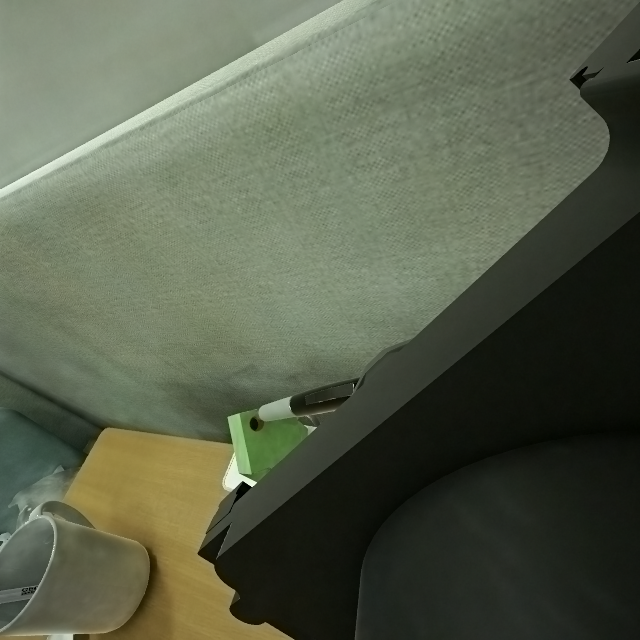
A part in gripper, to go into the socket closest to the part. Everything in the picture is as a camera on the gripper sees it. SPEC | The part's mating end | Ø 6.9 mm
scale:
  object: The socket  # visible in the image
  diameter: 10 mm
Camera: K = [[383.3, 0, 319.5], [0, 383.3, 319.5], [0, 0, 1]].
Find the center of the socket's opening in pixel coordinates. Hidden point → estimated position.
(256, 423)
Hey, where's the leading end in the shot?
(256, 415)
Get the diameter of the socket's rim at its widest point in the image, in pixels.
15 px
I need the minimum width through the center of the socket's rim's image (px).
14 px
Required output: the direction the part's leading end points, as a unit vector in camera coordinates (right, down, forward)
[-0.48, 0.29, 0.83]
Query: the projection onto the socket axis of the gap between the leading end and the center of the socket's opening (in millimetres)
2.5 mm
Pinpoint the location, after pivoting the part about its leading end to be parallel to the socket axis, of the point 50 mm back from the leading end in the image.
(286, 407)
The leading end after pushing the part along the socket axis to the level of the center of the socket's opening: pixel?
(254, 415)
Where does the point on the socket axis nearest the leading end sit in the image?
(258, 423)
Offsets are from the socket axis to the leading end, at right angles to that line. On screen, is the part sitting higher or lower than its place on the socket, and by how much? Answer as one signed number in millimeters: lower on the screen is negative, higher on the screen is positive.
+5.2 mm
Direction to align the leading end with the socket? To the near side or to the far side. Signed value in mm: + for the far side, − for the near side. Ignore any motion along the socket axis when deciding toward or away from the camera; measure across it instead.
0.5
